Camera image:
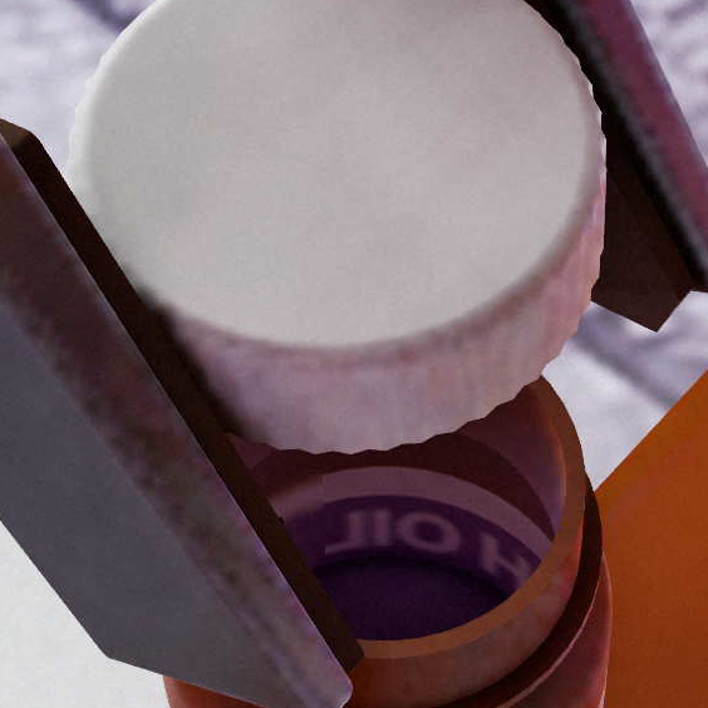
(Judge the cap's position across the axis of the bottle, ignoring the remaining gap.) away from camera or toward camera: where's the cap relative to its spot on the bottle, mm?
away from camera, 2 mm
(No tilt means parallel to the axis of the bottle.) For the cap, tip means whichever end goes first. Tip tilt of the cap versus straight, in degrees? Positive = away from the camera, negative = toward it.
-2°
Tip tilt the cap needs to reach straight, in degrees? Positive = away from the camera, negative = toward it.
+2°
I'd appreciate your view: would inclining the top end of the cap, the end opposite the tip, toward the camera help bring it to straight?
Yes
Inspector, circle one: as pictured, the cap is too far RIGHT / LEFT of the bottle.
Left
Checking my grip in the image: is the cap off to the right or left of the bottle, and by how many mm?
Left, 3 mm
